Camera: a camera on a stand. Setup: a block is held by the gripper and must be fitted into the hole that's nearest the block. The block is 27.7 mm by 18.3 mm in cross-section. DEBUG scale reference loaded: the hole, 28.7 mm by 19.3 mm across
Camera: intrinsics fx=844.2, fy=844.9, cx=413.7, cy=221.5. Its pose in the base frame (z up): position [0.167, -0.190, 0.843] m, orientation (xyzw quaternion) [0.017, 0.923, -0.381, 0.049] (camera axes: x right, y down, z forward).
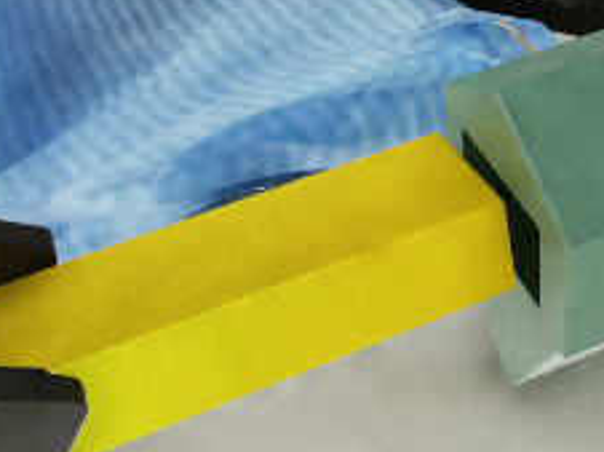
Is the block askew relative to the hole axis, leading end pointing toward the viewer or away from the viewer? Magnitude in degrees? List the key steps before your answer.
If it were straight, the block would be seen about 74° from end-on
It's seen about 74° from end-on
Its tail end leans 74 - 74 = 0°
Final answer: 0°
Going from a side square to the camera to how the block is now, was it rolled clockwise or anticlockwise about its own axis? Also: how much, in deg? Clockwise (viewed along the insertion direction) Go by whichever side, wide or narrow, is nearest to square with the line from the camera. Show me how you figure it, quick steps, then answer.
Across its leading end, its midline runs from (469, 161) to (483, 247)
Square to the camera, that would run from (458, 156) to (495, 255)
So it's rolled about 36° clockwise
Final answer: Clockwise, 36°
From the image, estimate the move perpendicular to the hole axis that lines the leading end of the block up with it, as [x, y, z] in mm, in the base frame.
[-1.7, 4.0, 0.4]
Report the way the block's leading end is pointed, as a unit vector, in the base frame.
[-0.92, -0.39, 0.00]
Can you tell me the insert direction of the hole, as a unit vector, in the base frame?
[-0.92, -0.39, 0.00]
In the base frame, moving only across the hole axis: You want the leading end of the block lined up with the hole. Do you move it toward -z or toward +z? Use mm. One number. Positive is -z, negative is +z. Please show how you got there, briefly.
Move toward the bottom of the picture ≈ 2.9 mm, along [-0.28, 0.67, -0.68]
Move away from the viewer ≈ -3.2 mm, along [0.26, -0.63, -0.73]
z: 2.9 × -0.68 + -3.2 × -0.73 = 0.4 mm
Final answer: -0.4
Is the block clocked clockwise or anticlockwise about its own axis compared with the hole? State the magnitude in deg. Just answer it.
Anticlockwise, 11°
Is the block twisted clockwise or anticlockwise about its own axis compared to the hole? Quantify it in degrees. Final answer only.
Anticlockwise, 11°
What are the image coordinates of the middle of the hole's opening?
(499, 215)
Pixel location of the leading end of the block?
(476, 206)
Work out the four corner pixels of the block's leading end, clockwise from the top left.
(438, 129), (505, 199), (518, 289), (453, 211)
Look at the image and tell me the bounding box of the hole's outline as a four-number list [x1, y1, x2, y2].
[461, 125, 539, 309]
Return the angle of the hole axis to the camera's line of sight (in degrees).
73°
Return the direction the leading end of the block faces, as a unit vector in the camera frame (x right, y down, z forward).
[0.92, -0.34, 0.20]
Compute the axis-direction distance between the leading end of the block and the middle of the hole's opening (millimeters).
2.3 mm
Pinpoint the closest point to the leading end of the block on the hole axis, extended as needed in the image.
(487, 220)
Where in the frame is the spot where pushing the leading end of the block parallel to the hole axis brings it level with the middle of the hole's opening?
(488, 201)
